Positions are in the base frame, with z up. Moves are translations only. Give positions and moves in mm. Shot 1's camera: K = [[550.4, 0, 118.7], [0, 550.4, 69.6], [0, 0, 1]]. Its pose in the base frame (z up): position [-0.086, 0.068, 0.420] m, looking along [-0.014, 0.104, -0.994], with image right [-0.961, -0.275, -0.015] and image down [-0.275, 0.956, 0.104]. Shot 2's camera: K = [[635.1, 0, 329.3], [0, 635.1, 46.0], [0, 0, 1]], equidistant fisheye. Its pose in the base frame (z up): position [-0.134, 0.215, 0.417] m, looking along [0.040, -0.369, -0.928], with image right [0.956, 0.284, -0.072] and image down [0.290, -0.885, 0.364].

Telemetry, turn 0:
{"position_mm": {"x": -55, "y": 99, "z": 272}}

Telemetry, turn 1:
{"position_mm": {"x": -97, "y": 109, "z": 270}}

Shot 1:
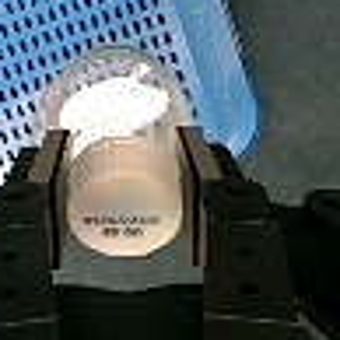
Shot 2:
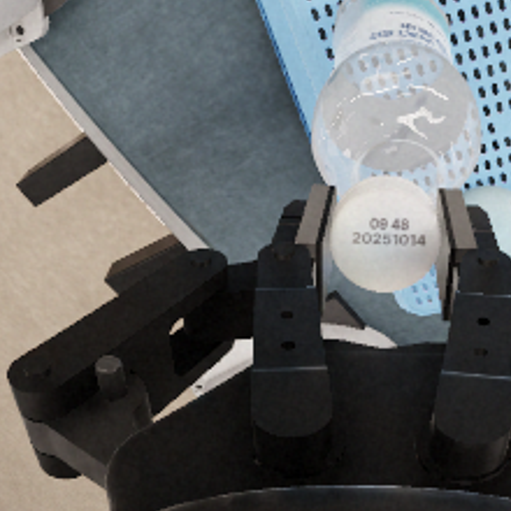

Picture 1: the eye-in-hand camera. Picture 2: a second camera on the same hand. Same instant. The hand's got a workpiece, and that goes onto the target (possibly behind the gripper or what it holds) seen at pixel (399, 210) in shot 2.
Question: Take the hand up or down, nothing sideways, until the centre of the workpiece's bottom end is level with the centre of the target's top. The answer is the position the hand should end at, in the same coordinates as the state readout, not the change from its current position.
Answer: {"x": -97, "y": 109, "z": 261}
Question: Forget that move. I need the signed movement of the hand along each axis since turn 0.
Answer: {"x": -42, "y": 10, "z": -2}
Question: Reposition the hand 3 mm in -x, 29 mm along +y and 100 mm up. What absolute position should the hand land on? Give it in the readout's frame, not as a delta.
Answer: {"x": -100, "y": 138, "z": 370}
